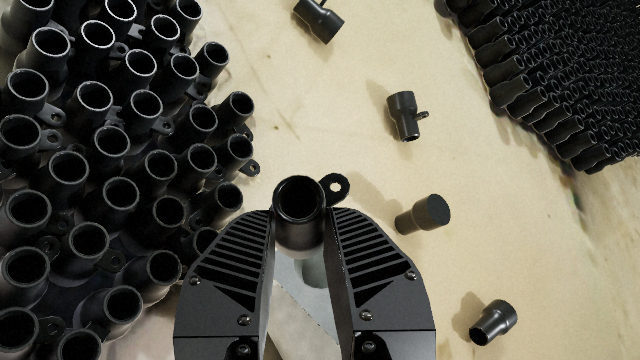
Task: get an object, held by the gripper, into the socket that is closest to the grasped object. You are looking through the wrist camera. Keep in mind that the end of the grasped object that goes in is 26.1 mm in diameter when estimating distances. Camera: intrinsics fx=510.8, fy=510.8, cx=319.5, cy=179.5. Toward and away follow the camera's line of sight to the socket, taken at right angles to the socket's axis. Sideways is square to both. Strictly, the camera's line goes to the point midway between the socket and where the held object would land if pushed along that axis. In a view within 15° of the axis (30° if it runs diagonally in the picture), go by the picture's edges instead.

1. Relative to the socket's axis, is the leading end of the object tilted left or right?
Left
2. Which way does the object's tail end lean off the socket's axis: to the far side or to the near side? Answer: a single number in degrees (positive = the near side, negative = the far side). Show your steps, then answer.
Leading end at (301, 228)
30 mm back along its center line: (299, 208)
If it were straight, that would be at (286, 204)
The difference has a component of 9.6 px to the near side
At about 2.53 px/mm, that's 9.6 / 2.53 = 3.8 mm
Its tail end leans asin(3.8 / 30) = 7° that way, so its leading end points to the far side
Final answer: 7
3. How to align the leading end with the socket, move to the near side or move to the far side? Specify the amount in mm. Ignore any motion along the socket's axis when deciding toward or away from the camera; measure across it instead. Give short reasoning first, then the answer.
Leading end at (301, 228), socket at (321, 260)
Gap along the axis ≈ 39.7 mm
Pushed straight in, it lands at (315, 252)
Its miss has a component of 10.1 px to the far side
Scale that way ≈ 1.98 px/mm
Offset = 10.1 / 1.98 = 5.1 mm
Final answer: Near side, 5.1 mm
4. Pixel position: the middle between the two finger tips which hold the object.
(299, 229)
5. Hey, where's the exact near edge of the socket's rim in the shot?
(336, 284)
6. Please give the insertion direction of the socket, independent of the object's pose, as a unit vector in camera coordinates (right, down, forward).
[0.15, 0.38, 0.91]
